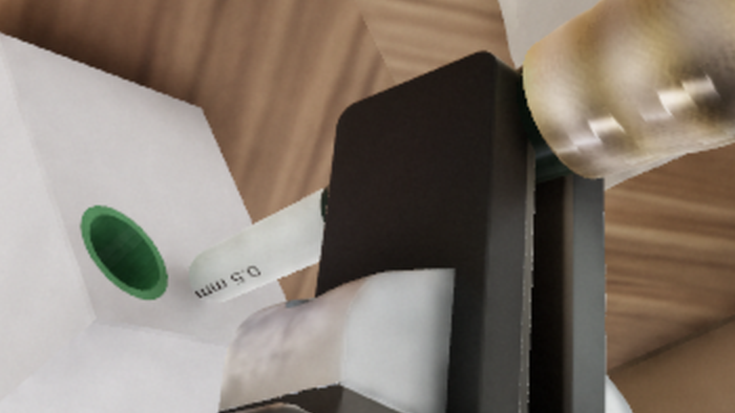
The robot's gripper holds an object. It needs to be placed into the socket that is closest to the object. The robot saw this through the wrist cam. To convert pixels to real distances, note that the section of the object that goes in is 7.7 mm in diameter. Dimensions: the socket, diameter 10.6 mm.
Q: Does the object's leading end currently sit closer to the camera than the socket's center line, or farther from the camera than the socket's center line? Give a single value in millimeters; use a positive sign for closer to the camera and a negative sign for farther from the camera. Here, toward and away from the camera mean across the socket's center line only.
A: -6.5

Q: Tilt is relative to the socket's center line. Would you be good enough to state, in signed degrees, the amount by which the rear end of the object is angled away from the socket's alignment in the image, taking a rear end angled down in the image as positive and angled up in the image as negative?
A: +11°

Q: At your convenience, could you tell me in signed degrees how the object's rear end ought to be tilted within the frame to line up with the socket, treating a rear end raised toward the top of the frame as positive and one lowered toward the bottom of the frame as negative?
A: +11°

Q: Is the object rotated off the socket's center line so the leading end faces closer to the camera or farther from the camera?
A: farther

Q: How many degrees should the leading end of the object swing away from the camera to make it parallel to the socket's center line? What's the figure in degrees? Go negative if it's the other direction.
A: -16

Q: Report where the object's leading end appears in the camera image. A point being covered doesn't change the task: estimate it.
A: (202, 281)

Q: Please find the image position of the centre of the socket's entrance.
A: (125, 252)

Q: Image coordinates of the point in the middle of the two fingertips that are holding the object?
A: (469, 118)

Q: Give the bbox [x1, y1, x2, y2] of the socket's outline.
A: [89, 214, 159, 290]

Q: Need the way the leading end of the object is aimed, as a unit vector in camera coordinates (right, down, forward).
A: [-0.71, 0.41, 0.57]

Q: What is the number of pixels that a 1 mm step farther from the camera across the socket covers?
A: 4.5

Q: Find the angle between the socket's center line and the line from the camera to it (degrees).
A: 60 degrees

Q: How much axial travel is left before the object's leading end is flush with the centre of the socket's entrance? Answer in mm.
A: 1.7 mm

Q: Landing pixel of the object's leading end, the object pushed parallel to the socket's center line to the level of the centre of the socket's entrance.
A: (192, 289)
